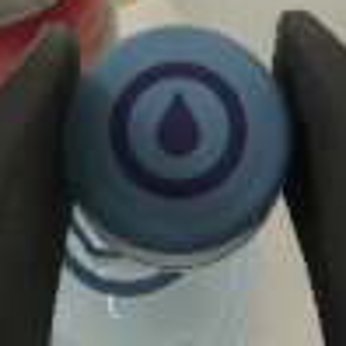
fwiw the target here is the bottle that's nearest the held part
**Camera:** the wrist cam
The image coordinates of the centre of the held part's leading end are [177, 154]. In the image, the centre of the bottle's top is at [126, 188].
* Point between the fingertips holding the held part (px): [174, 82]
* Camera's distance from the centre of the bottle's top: 14.2 cm

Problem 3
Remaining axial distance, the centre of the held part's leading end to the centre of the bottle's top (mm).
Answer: Unclear when looking along the axis: probably 26 to 41 mm. A side view would help.
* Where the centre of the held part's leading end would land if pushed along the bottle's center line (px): [175, 200]
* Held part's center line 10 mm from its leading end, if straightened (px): [177, 133]

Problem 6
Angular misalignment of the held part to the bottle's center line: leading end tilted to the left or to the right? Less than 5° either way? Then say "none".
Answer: none

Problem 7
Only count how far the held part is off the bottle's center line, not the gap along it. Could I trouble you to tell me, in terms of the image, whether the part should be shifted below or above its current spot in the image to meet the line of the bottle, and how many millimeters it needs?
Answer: Above, 2.1 mm

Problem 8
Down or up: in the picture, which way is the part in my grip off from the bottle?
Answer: down

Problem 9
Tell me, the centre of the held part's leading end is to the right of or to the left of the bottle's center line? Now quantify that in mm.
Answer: 9.0 mm right

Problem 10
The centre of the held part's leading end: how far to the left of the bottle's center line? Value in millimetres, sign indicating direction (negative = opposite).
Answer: -9.0
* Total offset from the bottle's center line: 9.3 mm
